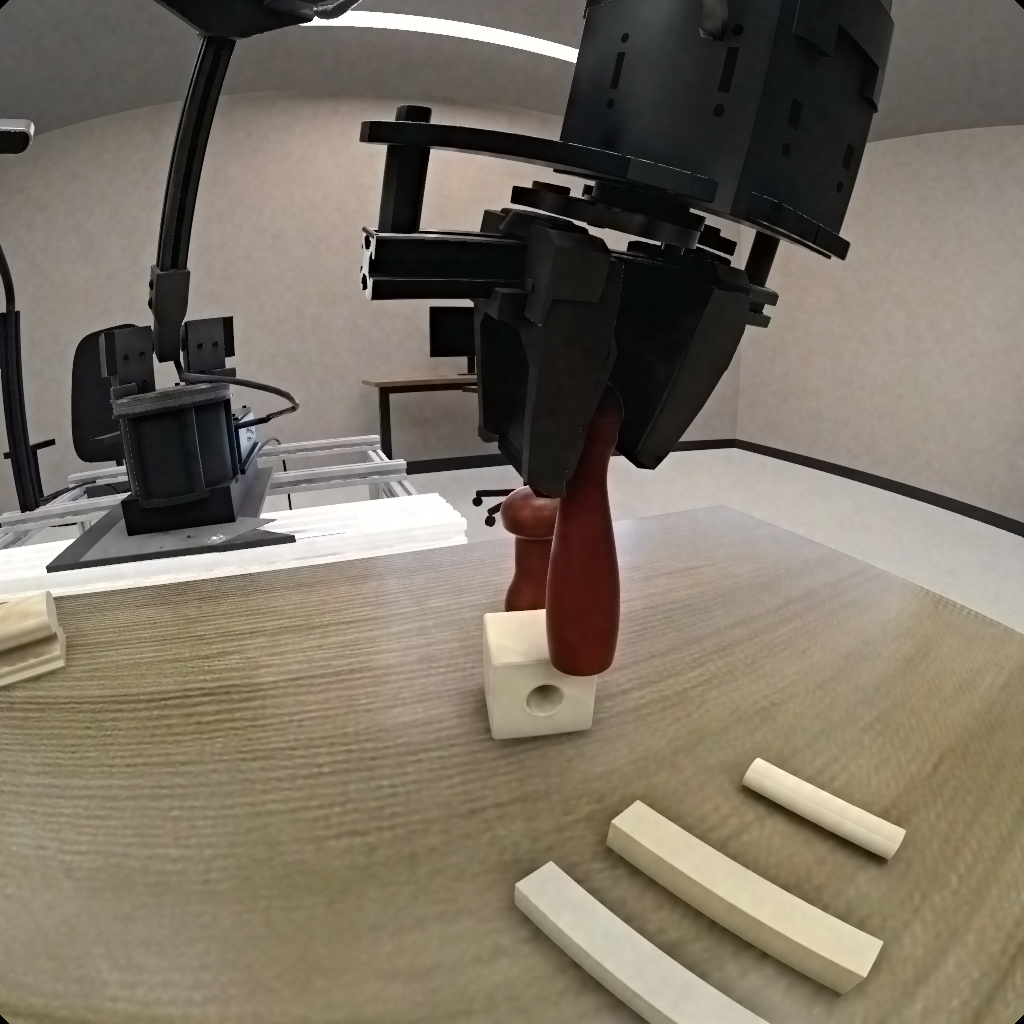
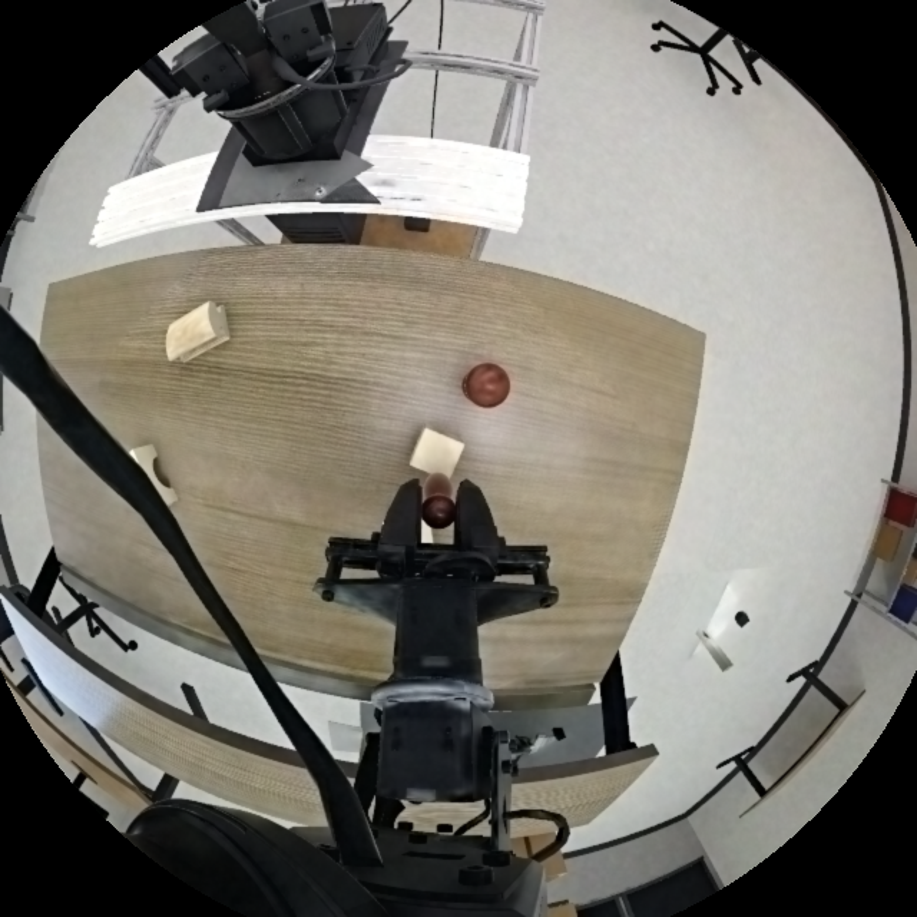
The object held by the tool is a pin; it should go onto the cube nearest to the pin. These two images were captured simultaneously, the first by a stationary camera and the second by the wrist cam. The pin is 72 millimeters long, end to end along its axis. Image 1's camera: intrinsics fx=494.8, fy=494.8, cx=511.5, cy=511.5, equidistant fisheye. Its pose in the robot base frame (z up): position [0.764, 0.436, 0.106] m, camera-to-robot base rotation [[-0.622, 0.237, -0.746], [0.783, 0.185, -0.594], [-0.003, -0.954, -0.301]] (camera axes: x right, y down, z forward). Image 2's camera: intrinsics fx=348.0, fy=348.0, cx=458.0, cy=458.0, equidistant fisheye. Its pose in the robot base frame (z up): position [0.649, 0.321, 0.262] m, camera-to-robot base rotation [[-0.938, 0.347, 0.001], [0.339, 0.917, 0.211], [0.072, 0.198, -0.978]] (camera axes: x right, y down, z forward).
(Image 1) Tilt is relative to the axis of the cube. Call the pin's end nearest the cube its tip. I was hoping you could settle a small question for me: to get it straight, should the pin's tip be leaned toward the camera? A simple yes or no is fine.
No

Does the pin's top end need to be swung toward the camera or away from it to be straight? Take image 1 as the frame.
The top end needs to be swung toward the camera.

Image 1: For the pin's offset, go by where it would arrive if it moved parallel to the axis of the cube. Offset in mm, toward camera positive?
15.8 mm
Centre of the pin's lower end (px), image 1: [581, 660]
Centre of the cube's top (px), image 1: [537, 631]
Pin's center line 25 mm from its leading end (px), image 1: [583, 573]
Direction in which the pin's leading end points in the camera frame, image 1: [0.04, 0.96, 0.27]
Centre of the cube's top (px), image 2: [437, 454]
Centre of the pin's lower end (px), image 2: [437, 483]
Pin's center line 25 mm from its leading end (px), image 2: [438, 492]
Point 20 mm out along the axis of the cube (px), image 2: [437, 460]
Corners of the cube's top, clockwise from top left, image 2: [425, 427], [465, 444], [449, 481], [409, 465]
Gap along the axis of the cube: 1.2 mm
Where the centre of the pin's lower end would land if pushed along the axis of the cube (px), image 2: [437, 483]
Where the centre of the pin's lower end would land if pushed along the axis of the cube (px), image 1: [581, 663]

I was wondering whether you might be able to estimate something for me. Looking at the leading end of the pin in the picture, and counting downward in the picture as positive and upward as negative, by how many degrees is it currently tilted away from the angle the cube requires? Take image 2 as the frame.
+2.8°

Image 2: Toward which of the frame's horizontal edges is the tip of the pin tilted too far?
Toward the bottom edge
